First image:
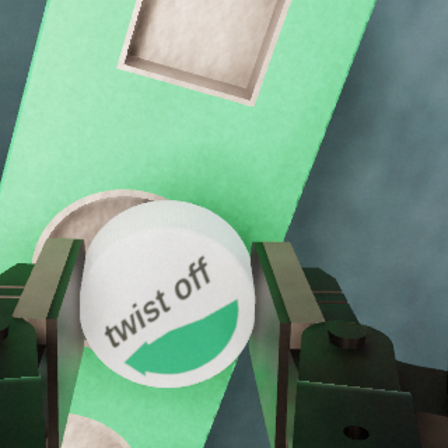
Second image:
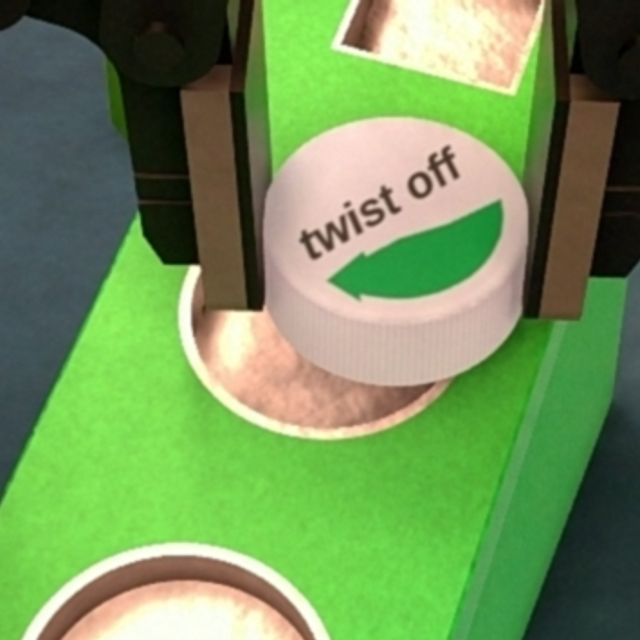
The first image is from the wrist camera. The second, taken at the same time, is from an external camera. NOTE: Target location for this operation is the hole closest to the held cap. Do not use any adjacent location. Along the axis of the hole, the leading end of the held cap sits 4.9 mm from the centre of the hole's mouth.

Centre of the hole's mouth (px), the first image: (125, 275)
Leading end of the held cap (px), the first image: (167, 280)
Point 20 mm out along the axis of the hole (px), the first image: (120, 333)
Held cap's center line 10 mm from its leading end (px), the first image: (167, 305)
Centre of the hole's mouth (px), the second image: (327, 309)
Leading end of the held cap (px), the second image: (394, 277)
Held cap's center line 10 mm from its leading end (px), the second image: (395, 226)
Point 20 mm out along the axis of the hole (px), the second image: (325, 215)
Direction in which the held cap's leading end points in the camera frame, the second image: [-0.01, 0.54, 0.84]
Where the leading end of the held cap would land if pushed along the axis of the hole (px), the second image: (393, 299)
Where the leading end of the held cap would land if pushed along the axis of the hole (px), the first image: (167, 267)
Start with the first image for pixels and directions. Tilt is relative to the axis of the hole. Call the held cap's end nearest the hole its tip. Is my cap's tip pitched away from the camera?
Yes.
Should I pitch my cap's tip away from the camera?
No.
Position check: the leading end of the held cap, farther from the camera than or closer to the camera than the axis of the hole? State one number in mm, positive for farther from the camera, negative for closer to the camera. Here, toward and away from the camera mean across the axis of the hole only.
-2
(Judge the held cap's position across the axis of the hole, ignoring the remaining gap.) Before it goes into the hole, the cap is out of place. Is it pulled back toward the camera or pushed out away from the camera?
Pulled back
